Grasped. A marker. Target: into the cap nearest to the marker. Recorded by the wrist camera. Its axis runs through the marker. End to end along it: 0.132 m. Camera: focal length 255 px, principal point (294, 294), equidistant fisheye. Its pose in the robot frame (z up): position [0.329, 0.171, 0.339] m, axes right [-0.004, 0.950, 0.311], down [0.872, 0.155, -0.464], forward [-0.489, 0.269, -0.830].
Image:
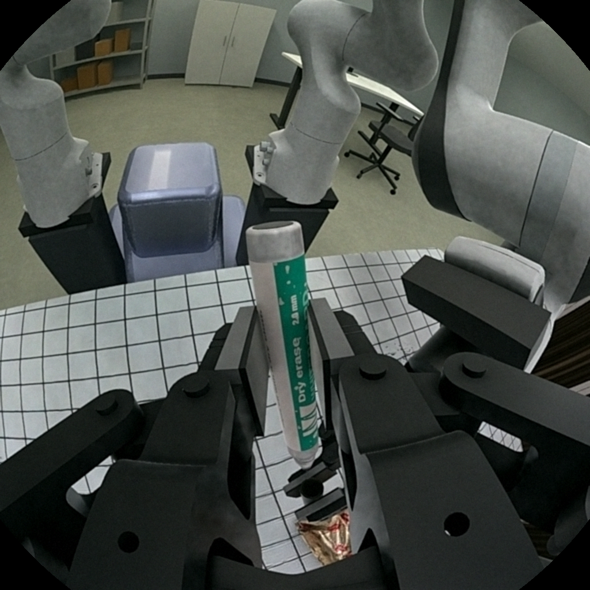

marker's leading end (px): (306, 470)
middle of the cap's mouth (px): (311, 487)
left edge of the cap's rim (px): (301, 488)
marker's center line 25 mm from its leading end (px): (303, 449)
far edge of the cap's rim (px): (310, 479)
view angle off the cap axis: 20°
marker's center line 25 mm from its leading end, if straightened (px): (304, 451)
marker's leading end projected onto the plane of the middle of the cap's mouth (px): (308, 485)
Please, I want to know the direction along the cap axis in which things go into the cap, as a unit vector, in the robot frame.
[0.56, 0.33, -0.76]
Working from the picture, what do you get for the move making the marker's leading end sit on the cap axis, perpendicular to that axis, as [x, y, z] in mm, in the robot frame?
[1.7, 1.7, 2.0]
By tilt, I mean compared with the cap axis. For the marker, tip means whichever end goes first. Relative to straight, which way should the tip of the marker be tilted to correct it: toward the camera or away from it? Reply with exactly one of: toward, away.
away
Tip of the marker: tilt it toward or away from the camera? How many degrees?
Away, 2°
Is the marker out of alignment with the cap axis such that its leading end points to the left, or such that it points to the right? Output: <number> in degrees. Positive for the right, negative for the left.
1
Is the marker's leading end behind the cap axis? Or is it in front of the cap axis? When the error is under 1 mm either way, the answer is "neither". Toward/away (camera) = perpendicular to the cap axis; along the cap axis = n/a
behind
